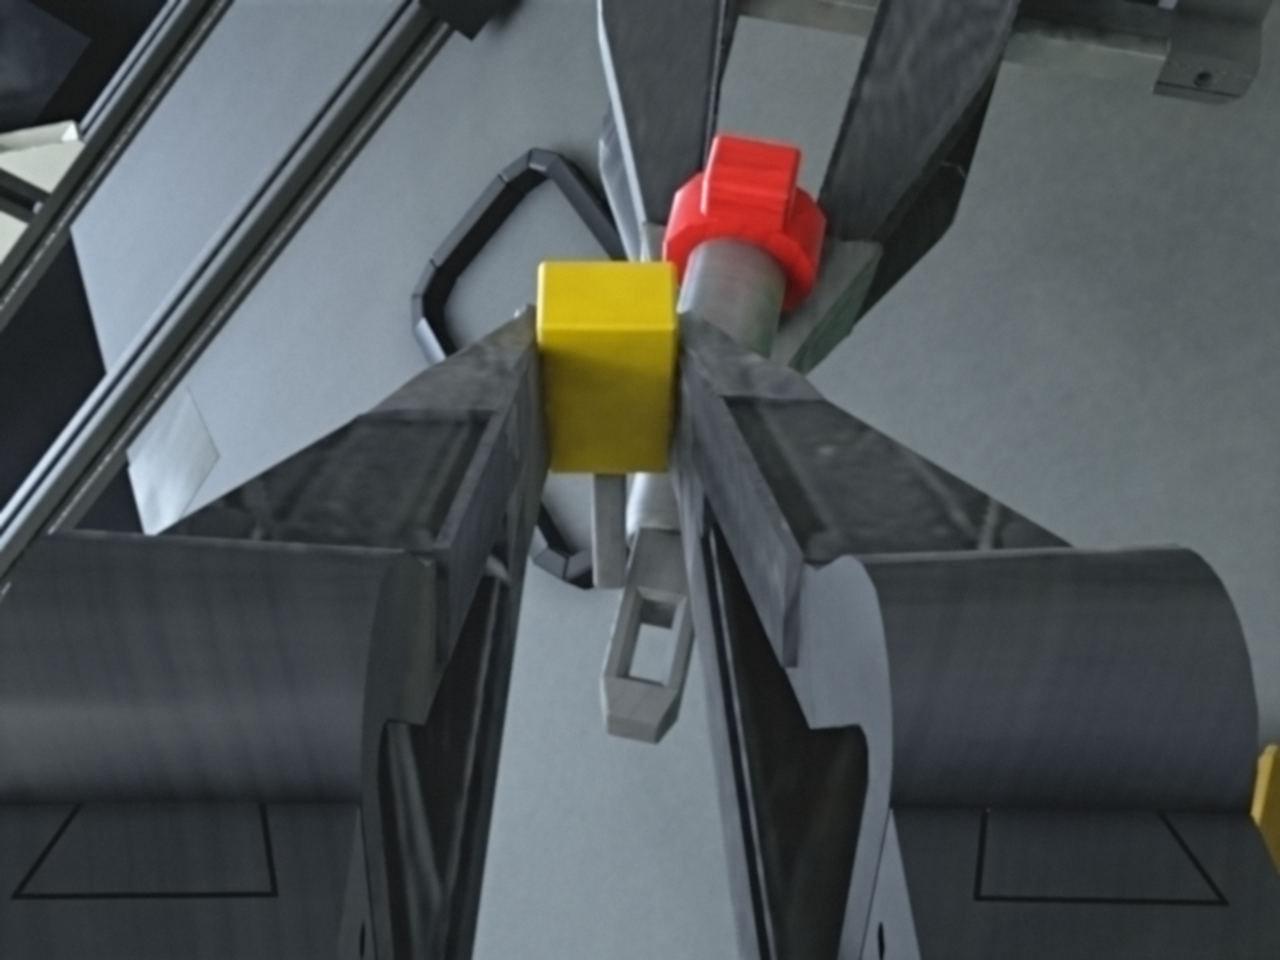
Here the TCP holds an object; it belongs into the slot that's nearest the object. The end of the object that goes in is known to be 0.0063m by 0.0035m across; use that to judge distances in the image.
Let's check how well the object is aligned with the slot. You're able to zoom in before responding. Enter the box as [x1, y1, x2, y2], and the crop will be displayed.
[470, 490, 800, 820]
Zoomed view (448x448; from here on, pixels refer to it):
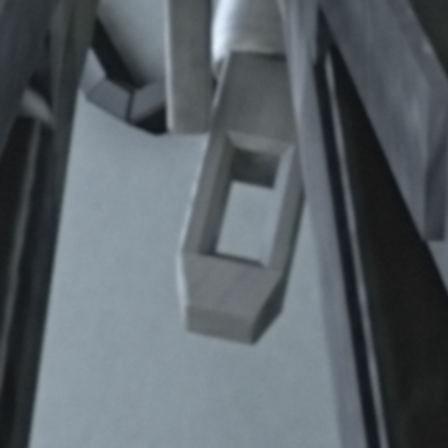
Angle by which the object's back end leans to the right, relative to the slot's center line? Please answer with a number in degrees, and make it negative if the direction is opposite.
0
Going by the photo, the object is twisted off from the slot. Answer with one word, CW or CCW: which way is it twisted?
CCW
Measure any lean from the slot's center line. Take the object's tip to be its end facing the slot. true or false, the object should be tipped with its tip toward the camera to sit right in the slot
false
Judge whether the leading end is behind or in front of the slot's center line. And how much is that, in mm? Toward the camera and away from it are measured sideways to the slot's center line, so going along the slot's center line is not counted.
behind, 6.4 mm
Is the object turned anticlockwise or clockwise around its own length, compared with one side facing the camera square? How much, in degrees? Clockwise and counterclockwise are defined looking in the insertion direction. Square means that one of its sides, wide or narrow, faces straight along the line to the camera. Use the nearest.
clockwise, 1°
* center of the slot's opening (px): [246, 198]
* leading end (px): [190, 116]
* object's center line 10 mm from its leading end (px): [189, 51]
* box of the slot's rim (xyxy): [205, 138, 286, 260]
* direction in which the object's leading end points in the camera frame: [-0.01, 0.56, 0.83]
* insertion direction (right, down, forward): [-0.02, 0.49, 0.87]
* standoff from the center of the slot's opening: 1.6 mm
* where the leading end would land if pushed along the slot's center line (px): [190, 125]
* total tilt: 5°
